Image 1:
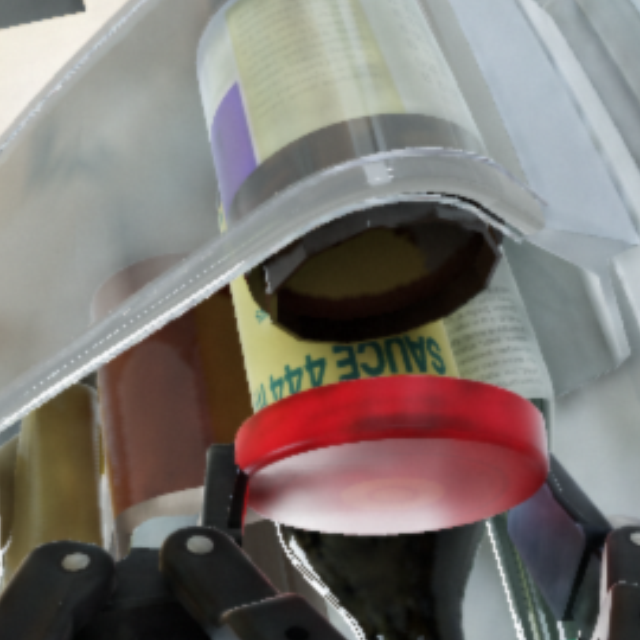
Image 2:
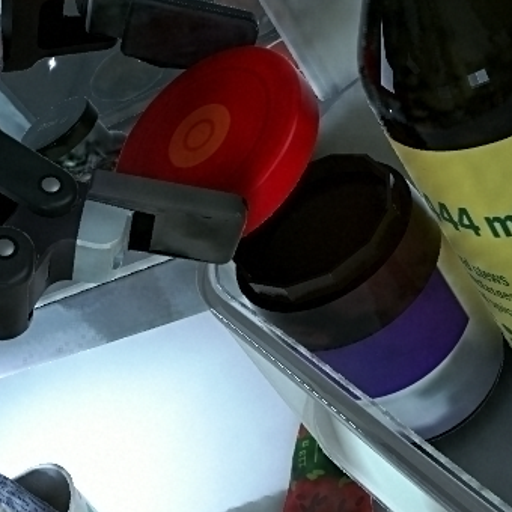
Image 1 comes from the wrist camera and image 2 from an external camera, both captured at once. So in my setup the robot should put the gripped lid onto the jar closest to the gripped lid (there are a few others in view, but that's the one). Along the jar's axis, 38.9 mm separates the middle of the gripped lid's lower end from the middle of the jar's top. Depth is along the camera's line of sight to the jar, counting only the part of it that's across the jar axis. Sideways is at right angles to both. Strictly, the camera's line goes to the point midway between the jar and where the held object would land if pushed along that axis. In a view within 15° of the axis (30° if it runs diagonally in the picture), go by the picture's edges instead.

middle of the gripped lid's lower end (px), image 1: (390,444)
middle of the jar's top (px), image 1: (387,290)
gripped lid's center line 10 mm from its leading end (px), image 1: (392,490)
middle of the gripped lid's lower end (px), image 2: (222,156)
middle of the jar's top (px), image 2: (308,215)
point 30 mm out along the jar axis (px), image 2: (262,147)
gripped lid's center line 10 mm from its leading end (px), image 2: (201,137)
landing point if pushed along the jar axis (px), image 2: (287,246)
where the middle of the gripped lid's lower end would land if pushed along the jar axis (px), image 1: (347,282)

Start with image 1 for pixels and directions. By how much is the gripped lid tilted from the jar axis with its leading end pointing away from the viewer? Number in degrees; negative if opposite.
7

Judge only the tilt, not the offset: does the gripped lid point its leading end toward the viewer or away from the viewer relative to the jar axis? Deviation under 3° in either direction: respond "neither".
away

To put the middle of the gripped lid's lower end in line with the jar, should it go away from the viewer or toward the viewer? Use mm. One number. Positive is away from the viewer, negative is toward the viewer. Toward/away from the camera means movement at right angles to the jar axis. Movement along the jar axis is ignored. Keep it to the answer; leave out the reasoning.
9.6

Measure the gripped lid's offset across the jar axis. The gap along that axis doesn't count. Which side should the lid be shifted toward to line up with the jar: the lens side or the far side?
the far side

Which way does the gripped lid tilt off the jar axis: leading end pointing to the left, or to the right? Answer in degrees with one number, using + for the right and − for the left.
10

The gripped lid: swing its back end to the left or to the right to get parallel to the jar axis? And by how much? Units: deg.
right, 10°

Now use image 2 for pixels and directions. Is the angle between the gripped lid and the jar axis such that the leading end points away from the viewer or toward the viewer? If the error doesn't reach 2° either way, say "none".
away
